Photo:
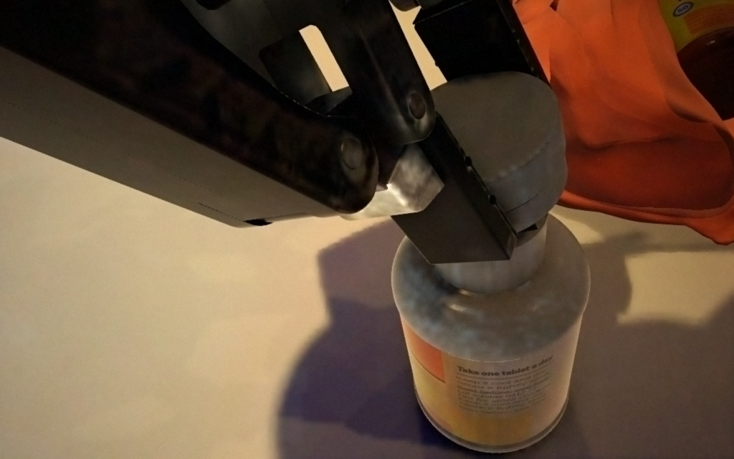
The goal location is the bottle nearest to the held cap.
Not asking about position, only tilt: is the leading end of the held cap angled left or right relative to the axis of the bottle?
right
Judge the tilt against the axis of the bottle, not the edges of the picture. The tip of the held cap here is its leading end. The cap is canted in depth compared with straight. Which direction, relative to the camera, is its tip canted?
Away from the camera
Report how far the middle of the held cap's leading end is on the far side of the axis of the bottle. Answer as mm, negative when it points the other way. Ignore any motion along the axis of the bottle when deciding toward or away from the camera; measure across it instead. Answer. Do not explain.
0.8
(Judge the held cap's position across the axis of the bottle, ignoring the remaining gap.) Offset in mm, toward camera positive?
-0.8 mm
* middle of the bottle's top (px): (485, 207)
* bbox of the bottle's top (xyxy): [426, 168, 548, 253]
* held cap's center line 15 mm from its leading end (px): (472, 137)
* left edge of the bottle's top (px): (425, 209)
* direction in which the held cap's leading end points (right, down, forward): [0.37, 0.63, 0.68]
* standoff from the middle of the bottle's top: 8.5 mm
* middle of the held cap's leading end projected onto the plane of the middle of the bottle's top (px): (487, 205)
